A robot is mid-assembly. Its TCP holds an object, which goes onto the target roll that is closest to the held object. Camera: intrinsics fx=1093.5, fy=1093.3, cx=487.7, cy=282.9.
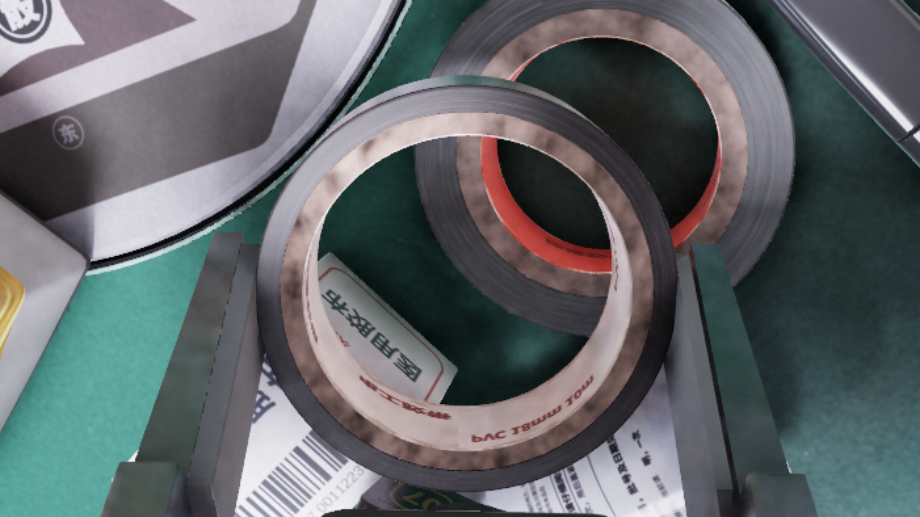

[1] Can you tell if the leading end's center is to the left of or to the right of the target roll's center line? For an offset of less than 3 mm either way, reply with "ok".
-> left
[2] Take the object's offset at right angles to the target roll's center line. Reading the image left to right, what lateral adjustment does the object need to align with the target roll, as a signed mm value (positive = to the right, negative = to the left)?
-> +19.0 mm
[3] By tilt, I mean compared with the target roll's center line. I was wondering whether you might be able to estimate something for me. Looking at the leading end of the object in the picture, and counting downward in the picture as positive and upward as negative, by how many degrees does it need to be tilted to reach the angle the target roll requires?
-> -2°
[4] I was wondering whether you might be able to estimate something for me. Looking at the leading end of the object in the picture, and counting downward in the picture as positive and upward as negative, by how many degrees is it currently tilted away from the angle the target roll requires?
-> +2°
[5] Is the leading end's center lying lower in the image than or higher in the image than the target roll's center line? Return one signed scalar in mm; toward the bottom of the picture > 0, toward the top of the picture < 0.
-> 14.4
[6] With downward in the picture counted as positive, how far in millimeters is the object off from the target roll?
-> +14.4 mm
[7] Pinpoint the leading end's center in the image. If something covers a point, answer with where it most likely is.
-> (465, 267)
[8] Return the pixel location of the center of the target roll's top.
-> (598, 159)
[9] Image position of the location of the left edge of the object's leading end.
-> (273, 268)
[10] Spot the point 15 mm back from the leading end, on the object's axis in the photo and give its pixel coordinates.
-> (467, 293)
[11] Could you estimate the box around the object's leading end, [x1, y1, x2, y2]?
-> [274, 75, 654, 443]
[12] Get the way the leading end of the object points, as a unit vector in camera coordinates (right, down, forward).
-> [-0.04, -0.26, 0.97]
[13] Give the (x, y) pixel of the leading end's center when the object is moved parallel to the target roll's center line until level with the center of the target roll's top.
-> (485, 238)
